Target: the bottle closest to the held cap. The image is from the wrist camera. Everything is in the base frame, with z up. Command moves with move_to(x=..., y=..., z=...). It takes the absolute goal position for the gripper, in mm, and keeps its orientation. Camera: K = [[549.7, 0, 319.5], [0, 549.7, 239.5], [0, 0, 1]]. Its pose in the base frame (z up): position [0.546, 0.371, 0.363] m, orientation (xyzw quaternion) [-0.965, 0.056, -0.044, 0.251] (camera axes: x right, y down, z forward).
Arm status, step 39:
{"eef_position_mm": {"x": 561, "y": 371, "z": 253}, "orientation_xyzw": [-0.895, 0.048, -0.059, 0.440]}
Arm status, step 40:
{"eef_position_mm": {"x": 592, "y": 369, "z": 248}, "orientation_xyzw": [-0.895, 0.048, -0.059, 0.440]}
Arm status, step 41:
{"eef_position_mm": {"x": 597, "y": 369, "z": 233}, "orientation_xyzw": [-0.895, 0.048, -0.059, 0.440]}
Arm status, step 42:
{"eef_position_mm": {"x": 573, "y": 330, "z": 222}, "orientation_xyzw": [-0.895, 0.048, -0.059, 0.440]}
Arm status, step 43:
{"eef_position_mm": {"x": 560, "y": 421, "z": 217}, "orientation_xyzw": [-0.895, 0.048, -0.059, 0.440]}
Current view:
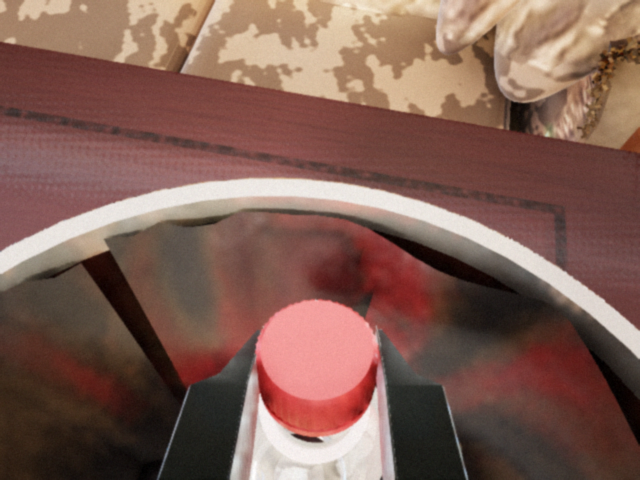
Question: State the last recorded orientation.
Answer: [-0.895, 0.048, -0.059, 0.440]

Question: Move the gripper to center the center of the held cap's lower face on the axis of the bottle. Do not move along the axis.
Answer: move_to(x=560, y=419, z=217)

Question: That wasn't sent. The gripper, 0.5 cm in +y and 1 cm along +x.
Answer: move_to(x=570, y=426, z=217)
